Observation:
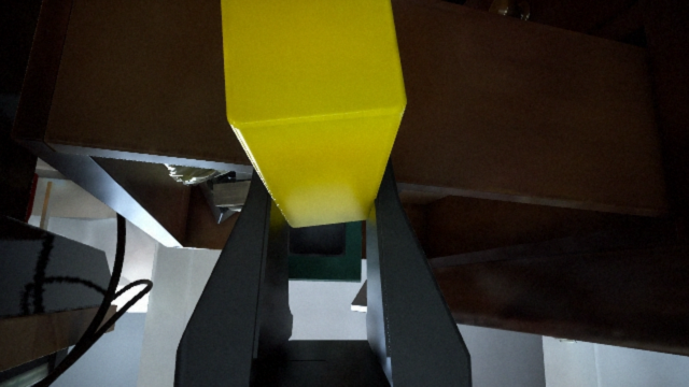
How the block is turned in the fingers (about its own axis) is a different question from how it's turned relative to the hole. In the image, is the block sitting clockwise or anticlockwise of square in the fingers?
anticlockwise
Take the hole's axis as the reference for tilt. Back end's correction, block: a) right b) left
b
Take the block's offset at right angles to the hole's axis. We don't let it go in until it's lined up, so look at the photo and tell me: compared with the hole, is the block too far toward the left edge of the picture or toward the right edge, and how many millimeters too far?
Toward the right edge, 12 mm
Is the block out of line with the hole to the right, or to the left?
right
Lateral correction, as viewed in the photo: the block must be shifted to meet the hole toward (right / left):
Left
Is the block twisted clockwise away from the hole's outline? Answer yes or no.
No
